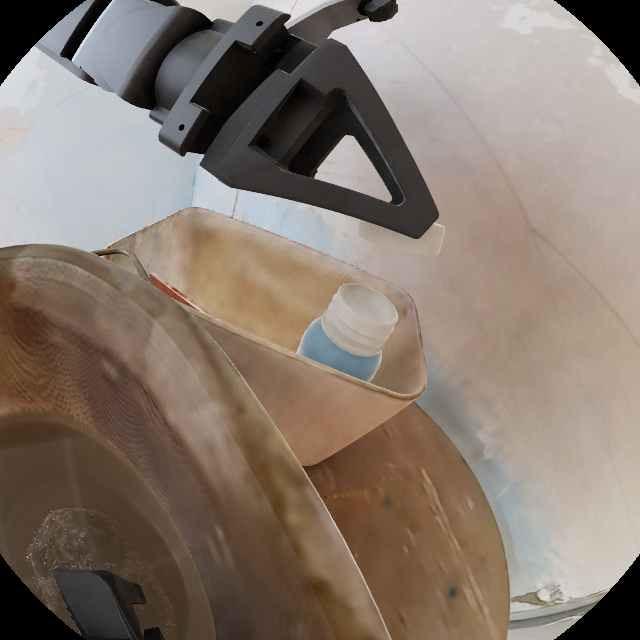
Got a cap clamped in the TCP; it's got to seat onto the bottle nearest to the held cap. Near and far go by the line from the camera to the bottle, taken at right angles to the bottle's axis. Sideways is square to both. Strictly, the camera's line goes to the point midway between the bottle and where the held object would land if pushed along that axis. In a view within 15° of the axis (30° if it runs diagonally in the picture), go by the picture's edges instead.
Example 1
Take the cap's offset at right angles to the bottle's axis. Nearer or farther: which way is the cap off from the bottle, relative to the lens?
Farther
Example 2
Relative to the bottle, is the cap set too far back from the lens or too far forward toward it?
Too far back from the lens, 5 mm.
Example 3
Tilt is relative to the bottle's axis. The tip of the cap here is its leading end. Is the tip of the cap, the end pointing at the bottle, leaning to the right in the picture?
Yes
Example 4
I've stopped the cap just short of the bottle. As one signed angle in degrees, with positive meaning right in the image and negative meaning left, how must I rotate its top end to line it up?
14.8°
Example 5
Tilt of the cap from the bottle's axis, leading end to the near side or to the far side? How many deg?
Near side, 6.3°
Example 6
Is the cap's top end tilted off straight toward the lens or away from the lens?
Away from the lens, 6.3 degrees.
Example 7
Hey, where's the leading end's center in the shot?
(397, 242)
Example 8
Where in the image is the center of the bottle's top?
(369, 302)
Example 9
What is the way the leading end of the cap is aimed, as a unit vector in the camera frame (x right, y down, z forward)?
[-0.15, 0.88, 0.45]
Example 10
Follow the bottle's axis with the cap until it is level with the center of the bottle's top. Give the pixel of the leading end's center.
(368, 296)
